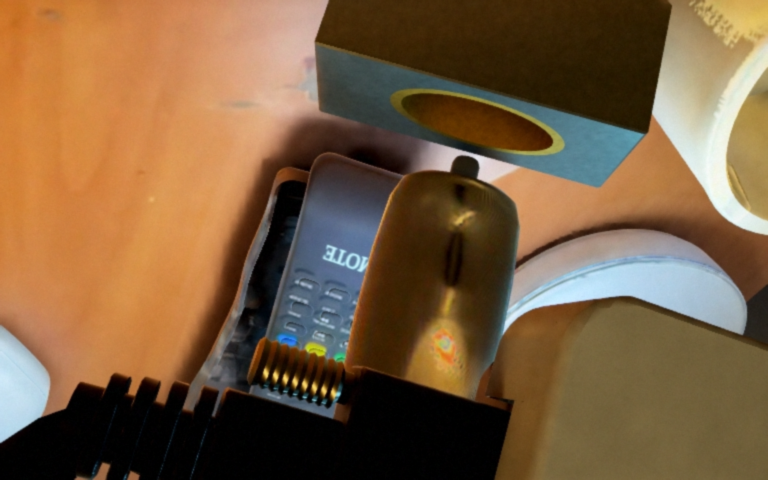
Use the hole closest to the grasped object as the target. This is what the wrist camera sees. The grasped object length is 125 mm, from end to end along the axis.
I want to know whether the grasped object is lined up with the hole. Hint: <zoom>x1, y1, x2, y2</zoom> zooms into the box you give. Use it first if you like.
<zoom>260, 0, 680, 420</zoom>
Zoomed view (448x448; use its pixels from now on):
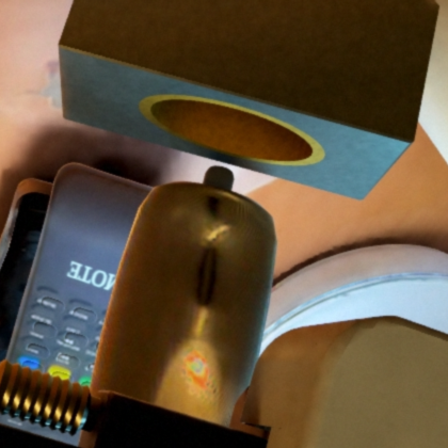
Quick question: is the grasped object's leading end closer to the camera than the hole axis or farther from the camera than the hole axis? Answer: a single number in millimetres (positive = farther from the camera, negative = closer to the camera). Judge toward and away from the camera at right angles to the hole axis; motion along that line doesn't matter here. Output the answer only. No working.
18.9
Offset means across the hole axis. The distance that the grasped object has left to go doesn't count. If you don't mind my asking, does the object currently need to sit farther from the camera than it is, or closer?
closer
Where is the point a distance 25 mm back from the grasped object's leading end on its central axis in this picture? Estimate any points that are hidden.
(199, 263)
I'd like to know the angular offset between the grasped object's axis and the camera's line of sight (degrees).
65
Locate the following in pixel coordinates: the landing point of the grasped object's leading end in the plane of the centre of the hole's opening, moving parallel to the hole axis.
(222, 165)
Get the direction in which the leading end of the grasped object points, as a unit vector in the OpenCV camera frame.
[0.24, -0.92, 0.31]
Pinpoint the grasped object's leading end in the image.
(220, 171)
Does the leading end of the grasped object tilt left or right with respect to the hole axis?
left
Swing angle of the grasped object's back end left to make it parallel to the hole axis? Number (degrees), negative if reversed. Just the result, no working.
2
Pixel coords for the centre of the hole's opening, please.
(231, 131)
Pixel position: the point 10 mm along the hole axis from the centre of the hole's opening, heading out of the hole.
(220, 169)
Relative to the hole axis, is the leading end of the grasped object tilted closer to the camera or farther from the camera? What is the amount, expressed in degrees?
1° farther
